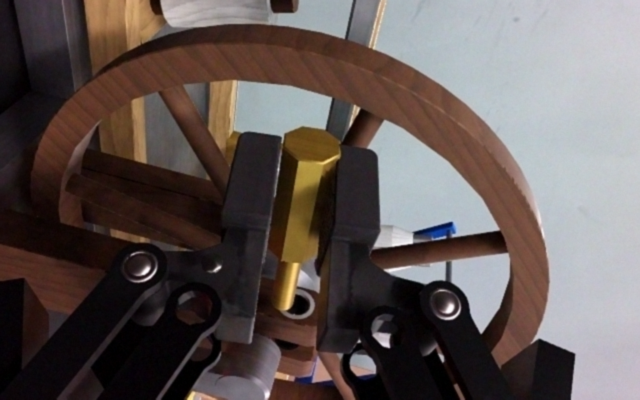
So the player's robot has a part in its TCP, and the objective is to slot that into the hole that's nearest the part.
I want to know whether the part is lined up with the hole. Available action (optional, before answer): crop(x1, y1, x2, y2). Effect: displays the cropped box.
crop(220, 170, 410, 360)
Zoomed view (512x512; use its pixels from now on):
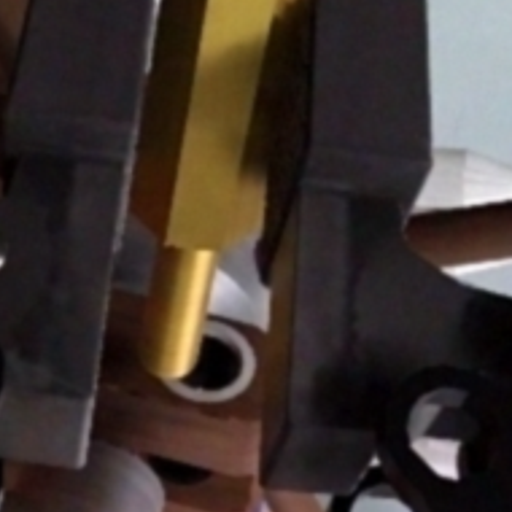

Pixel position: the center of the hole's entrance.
(204, 360)

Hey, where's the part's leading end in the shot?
(166, 360)

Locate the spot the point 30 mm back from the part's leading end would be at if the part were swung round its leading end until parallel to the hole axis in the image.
(207, 98)

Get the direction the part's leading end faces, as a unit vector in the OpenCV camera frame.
[-0.16, 0.73, 0.67]

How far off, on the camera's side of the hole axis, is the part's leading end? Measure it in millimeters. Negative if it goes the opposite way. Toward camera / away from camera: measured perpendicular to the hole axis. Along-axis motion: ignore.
+3.2

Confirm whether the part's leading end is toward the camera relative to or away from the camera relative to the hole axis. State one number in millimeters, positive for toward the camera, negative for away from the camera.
+3.2

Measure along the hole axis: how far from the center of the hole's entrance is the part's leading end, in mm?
3.2 mm

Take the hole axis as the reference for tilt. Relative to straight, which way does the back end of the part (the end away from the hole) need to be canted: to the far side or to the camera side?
Far side

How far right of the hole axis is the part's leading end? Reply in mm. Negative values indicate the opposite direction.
-3.2

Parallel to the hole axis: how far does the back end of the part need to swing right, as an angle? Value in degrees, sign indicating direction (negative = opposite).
-1

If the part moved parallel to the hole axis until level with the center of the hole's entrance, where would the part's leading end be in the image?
(163, 383)

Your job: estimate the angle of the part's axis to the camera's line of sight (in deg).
37°
